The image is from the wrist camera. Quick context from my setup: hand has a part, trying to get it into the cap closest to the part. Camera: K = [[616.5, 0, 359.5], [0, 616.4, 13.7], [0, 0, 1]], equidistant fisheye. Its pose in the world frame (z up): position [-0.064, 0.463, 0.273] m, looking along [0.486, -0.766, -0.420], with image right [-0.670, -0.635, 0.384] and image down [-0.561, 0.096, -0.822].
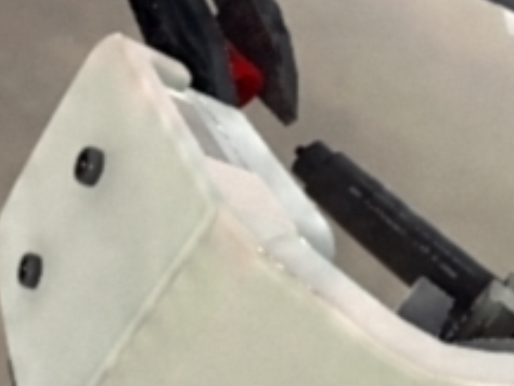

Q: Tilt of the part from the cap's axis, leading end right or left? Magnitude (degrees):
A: Left, 4 degrees
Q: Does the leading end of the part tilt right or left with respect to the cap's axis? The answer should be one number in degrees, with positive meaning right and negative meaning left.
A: -4
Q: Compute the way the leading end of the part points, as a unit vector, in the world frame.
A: [1.00, 0.05, -0.04]
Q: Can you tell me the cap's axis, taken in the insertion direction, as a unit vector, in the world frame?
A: [1.00, 0.00, 0.01]
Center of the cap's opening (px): (240, 92)
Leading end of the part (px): (296, 147)
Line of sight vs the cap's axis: 58 degrees
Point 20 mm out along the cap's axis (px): (276, 131)
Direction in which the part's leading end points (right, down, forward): [-0.72, -0.52, 0.46]
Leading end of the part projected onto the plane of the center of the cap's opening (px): (242, 89)
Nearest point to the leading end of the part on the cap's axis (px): (294, 150)
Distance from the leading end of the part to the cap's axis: 1.3 mm
